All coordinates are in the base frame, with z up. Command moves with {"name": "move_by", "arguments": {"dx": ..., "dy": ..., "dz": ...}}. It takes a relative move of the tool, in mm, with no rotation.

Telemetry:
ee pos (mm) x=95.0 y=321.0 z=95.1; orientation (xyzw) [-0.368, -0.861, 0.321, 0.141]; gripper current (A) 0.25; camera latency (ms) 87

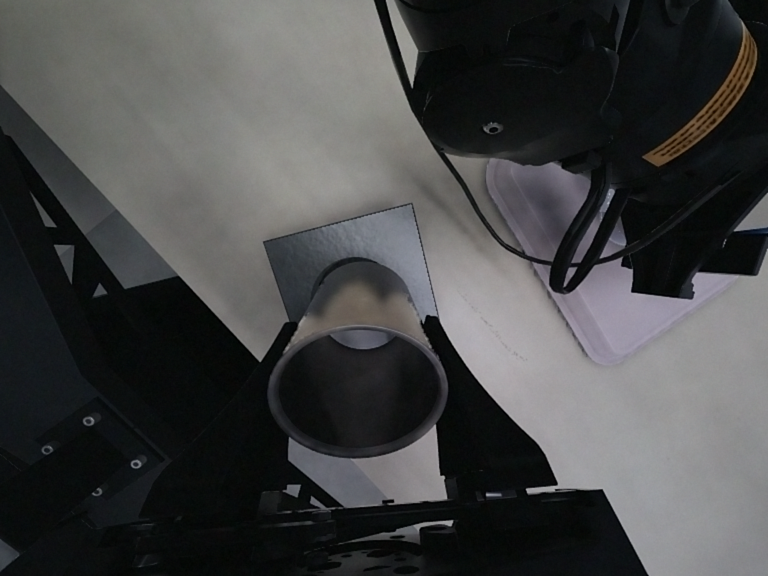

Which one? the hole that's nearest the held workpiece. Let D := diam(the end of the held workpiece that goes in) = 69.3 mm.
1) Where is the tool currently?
x=95.0 y=321.0 z=95.1

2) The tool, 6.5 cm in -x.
{"name": "move_by", "arguments": {"dx": -65.0, "dy": 0.0, "dz": 0.0}}
